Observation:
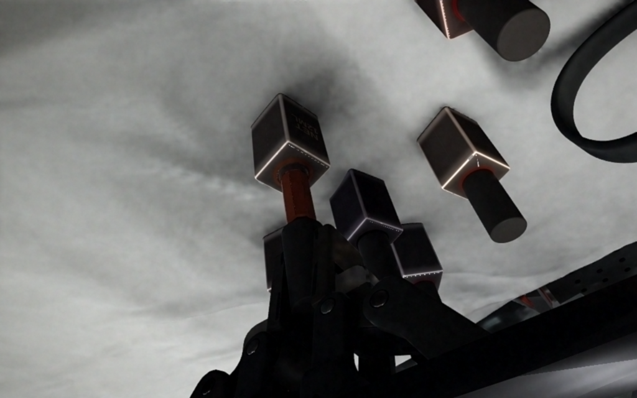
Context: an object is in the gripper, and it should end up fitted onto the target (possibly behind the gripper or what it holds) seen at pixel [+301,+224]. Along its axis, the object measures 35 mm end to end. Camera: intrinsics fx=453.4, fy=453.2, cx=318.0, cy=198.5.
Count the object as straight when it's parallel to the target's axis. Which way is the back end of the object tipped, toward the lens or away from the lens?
Away from the lens
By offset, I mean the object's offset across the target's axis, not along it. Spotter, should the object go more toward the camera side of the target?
No
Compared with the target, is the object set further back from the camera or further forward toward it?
Further forward
